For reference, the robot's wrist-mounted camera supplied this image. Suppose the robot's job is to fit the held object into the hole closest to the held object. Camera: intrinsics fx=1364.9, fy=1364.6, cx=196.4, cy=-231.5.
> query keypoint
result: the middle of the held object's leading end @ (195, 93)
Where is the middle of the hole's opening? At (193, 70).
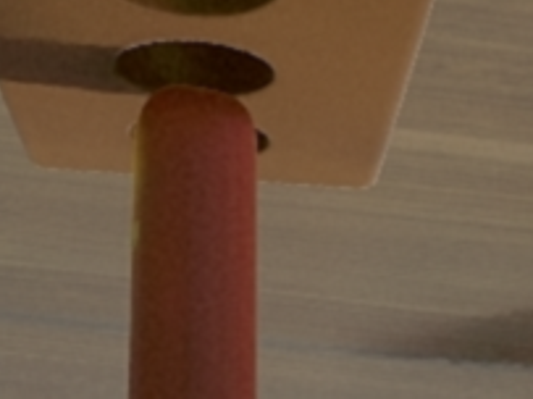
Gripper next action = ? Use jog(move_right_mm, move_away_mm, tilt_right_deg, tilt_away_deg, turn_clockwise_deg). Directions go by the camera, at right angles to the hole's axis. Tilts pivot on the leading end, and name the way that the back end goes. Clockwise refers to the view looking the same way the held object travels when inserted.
jog(-0.5, -2.1, 1, 3, 0)
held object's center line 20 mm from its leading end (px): (180, 255)
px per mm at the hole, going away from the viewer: 2.8
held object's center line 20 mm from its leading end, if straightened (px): (183, 258)
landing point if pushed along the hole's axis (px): (196, 76)
